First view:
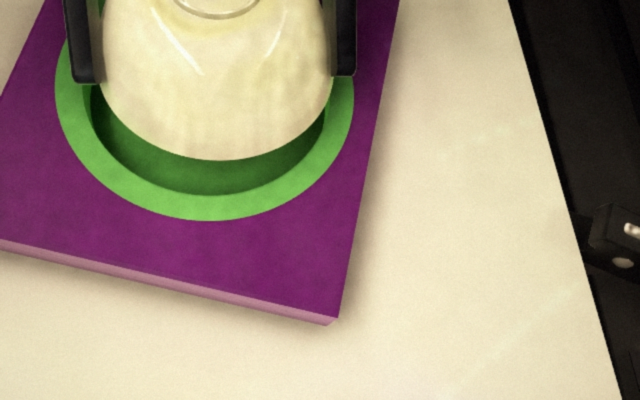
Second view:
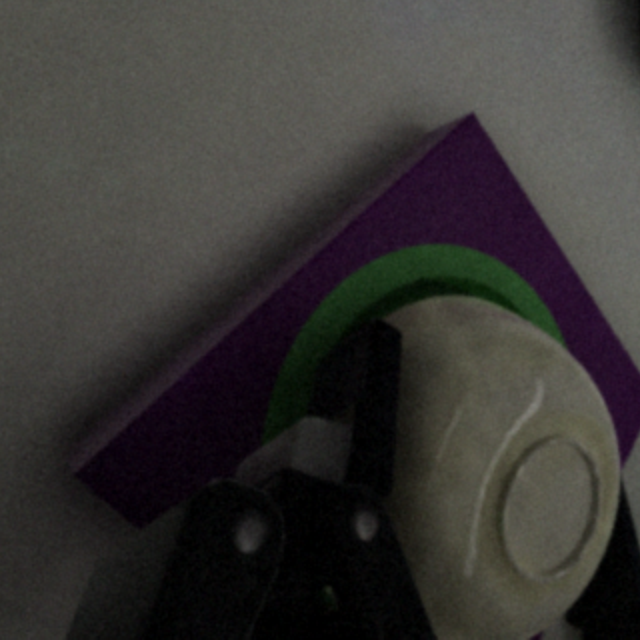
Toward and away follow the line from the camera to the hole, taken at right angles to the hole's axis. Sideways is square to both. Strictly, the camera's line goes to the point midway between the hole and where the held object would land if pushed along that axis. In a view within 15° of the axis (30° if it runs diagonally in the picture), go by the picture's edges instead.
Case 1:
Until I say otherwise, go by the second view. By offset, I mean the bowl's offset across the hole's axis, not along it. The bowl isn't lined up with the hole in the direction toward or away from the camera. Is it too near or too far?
Too near
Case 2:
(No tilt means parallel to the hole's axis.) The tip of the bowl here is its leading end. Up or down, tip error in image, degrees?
Up 6°
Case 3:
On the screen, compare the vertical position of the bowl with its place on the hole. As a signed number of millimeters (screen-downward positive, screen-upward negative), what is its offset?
+5 mm
